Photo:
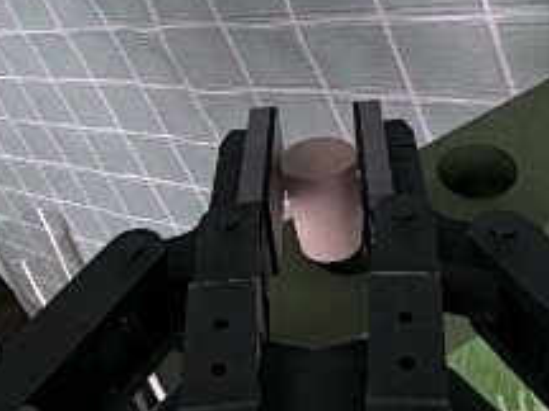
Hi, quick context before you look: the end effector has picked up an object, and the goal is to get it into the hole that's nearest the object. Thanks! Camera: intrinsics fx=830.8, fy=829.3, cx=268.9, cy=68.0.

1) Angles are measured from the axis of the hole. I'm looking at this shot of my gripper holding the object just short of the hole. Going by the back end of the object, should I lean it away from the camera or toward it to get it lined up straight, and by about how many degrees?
Toward the camera, 10°

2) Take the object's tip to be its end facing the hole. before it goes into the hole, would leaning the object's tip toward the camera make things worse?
yes

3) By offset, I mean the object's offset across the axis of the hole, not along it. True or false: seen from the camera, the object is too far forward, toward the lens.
True

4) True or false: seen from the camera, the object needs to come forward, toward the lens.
False

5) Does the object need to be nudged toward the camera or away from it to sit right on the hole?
Away from it

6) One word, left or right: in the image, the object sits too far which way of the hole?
left
